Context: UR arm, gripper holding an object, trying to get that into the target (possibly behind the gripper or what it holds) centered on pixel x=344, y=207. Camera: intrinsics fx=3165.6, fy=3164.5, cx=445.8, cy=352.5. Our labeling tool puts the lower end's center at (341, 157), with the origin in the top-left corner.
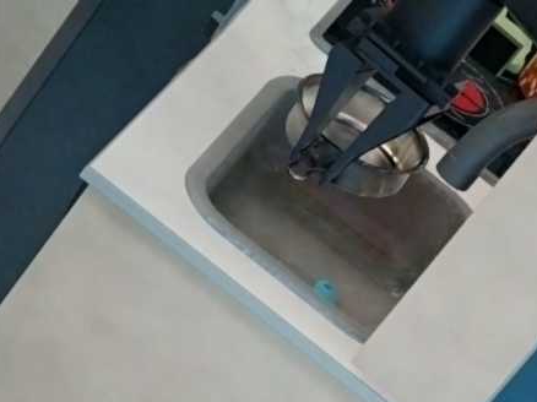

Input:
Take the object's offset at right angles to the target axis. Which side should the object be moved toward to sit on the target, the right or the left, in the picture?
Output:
right
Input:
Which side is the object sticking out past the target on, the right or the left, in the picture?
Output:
left
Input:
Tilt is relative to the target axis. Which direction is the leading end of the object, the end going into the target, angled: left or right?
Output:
right
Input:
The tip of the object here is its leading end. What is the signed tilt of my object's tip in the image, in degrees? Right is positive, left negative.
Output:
4°
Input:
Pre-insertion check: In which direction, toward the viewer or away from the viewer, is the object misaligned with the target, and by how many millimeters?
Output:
Away from the viewer, 21 mm
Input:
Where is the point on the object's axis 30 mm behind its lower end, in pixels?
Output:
(363, 123)
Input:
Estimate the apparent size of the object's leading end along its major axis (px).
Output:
124 px
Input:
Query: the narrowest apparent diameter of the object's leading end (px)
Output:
58 px
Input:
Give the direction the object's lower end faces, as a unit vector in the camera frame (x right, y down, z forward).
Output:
[-0.50, 0.71, 0.50]
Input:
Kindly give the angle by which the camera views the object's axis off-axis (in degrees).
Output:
62°
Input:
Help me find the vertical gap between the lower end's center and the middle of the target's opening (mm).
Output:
16 mm
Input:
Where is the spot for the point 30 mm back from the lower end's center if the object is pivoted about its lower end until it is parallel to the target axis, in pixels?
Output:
(366, 124)
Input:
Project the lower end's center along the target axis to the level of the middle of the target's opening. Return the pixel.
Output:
(327, 174)
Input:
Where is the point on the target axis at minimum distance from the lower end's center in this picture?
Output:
(358, 190)
